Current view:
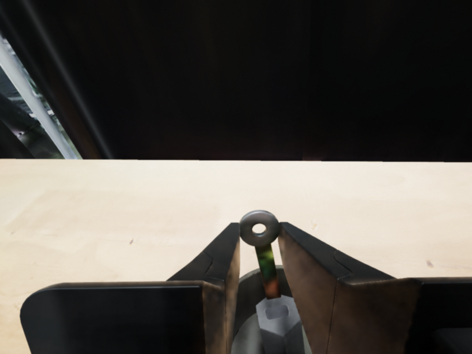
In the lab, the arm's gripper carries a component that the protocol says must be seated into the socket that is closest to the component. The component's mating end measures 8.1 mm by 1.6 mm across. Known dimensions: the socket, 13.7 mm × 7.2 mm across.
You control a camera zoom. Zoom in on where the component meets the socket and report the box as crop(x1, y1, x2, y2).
crop(220, 250, 320, 350)
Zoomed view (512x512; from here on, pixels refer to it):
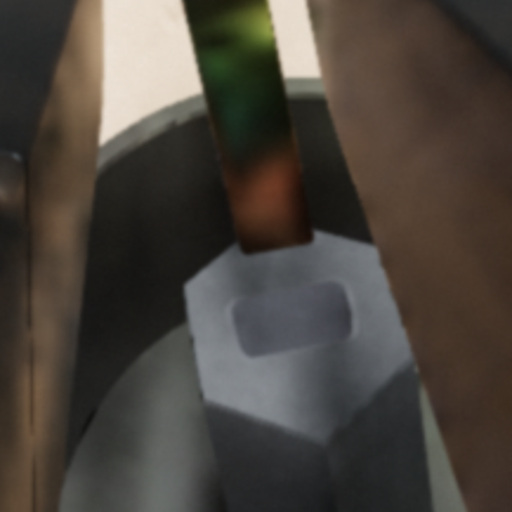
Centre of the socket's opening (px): (292, 318)
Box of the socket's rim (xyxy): [231, 281, 352, 357]
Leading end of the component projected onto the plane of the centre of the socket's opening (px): (298, 358)
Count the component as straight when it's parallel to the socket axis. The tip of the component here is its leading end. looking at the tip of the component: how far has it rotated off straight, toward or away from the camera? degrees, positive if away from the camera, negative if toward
-2°
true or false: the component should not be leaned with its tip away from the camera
false
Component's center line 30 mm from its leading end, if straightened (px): (239, 35)
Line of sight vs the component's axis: 40°
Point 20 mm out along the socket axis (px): (270, 199)
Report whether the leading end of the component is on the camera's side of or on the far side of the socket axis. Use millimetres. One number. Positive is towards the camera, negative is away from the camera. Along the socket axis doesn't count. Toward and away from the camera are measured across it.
5
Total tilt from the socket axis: 3°
